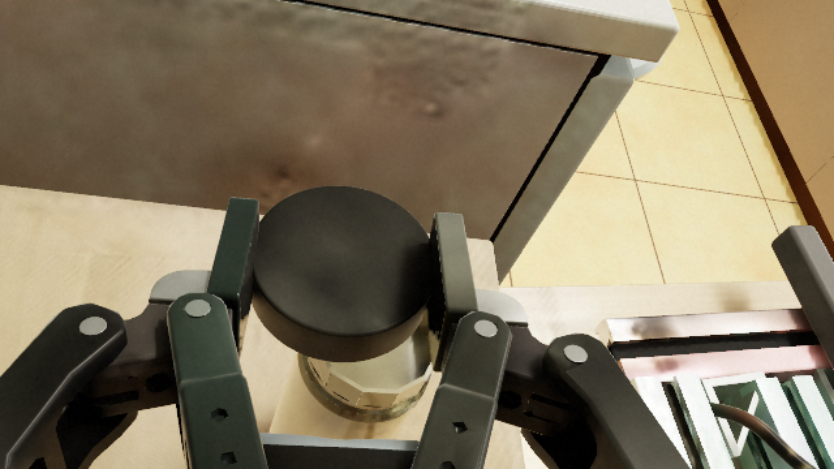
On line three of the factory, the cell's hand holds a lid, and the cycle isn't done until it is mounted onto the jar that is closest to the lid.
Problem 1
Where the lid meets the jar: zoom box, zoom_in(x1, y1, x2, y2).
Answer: zoom_in(70, 19, 520, 469)
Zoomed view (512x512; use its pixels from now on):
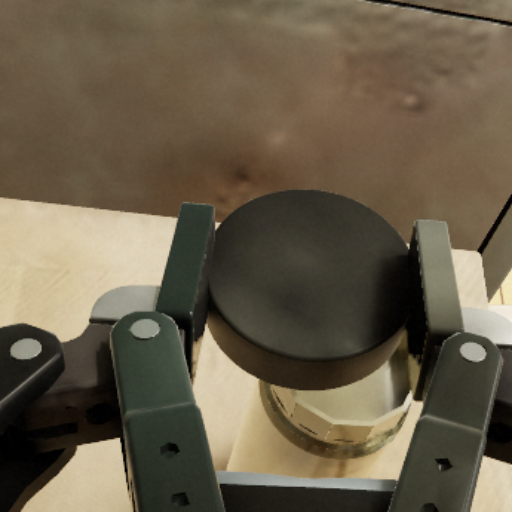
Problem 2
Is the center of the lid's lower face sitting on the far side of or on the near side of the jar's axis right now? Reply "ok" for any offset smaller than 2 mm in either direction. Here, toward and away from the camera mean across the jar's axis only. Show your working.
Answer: Lower end at (306, 301), jar at (350, 356)
Gap along the axis ≈ 34.7 mm
Pushed straight on, it lands at (281, 370)
Its miss has a component of 39.2 px to the near side
Scale that way ≈ 3.25 px/mm
Offset = 39.2 / 3.25 = 12.1 mm
Answer: near side
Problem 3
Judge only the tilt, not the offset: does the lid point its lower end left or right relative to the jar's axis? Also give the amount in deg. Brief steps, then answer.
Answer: Lower end at (306, 301)
10 mm back along its center line: (311, 276)
If it were straight, that would be at (315, 278)
The difference has a component of 4.0 px left
At about 4.44 px/mm, that's 4.0 / 4.44 = 0.9 mm
Its back end leans asin(0.9 / 10) = 5° that way, so its lower end points right
Answer: right, 5°
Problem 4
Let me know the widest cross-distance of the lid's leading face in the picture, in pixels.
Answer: 204 px
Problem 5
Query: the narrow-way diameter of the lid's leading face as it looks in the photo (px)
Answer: 166 px
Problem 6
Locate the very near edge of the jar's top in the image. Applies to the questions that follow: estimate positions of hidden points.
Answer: (325, 420)
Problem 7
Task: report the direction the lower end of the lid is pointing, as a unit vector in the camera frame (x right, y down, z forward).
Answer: [-0.18, 0.61, 0.77]
